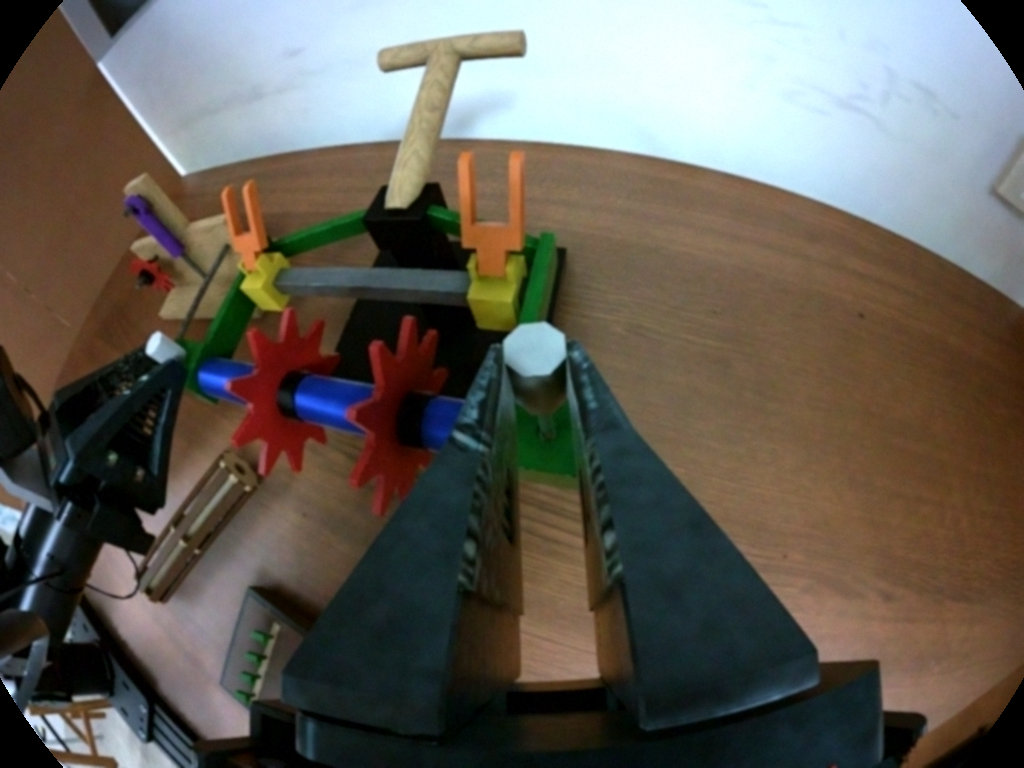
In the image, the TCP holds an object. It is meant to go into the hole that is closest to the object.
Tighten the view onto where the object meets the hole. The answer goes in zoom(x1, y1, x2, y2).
zoom(480, 350, 580, 450)
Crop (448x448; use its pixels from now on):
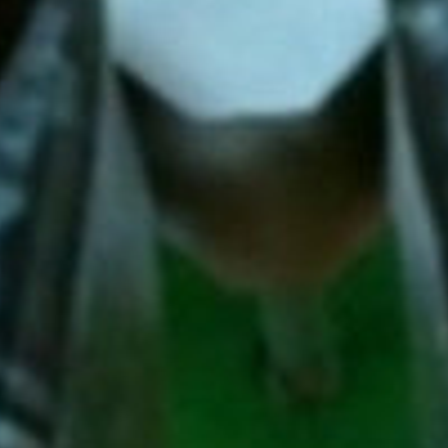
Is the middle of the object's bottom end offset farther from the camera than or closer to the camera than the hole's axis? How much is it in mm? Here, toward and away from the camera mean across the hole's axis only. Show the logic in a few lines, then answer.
Bottom at [302, 366], hole at [302, 367]
Gap along the axis ≈ 1.2 mm
Pushed straight in, it lands at [303, 371]
Its miss has a component of 3.5 px closer to the camera
Scale that way ≈ 12.34 px/mm
Offset = 3.5 / 12.34 = 0.3 mm
Final answer: 0.3 mm closer
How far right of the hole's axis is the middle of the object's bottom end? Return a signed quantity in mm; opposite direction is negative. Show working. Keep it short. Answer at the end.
Bottom at [302, 366], hole at [302, 367]
Gap along the axis ≈ 1.2 mm
Pushed straight in, it lands at [303, 371]
Its miss has a component of 0.3 px right
Scale that way ≈ 12.96 px/mm
Offset = 0.3 / 12.96 = 0.0 mm
Final answer: 0.0
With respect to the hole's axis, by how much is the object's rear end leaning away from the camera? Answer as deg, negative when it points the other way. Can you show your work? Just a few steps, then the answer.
If it were straight, the object would be seen about 17° from end-on
It's seen about 20° from end-on
Its rear end leans 20 - 17 = 3° farther from the camera, so its bottom points closer to the camera
Final answer: +3
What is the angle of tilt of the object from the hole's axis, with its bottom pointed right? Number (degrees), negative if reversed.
-1
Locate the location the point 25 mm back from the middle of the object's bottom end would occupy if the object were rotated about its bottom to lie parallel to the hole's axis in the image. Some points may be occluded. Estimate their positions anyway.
[281, 250]
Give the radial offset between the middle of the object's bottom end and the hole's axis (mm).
0.3
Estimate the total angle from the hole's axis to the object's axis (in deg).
3
